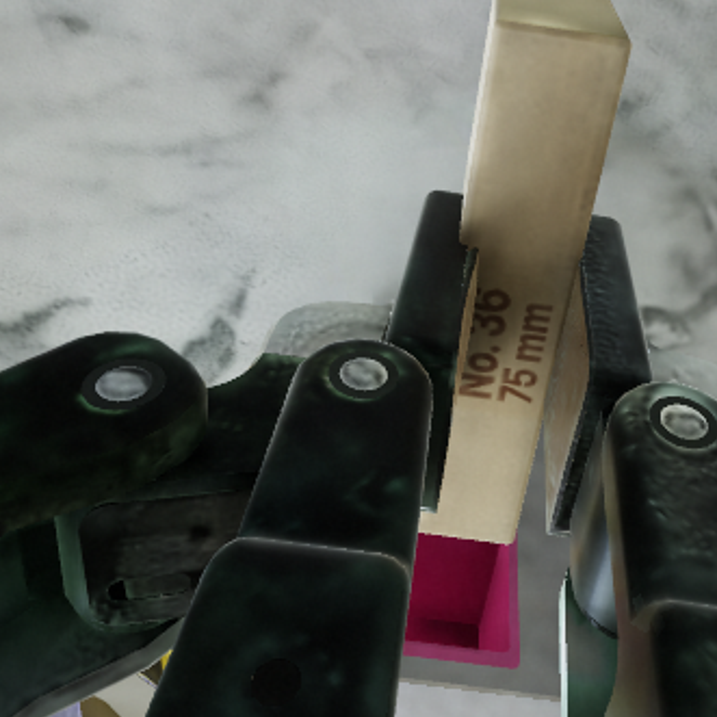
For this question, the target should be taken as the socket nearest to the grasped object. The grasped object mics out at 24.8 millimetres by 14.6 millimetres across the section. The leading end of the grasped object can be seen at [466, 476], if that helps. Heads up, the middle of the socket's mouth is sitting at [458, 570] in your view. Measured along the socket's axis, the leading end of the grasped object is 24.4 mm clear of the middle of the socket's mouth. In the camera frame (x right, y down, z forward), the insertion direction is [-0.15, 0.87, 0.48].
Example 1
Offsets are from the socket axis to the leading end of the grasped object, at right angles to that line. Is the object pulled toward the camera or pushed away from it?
pulled
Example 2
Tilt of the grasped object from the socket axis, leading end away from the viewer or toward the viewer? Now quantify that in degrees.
Toward, 1°
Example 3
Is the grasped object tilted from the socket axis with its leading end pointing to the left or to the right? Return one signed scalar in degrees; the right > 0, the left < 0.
+1
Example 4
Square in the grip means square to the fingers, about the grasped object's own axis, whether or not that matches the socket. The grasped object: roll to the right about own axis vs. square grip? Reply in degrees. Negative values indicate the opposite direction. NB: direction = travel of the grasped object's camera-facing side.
+1
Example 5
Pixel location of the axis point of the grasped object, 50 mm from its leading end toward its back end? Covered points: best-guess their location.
[521, 193]
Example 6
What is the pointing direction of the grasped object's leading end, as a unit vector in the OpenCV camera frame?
[-0.14, 0.88, 0.45]
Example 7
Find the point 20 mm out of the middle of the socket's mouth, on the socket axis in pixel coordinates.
[477, 488]
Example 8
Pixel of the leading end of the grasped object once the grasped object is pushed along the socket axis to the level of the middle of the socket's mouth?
[444, 578]
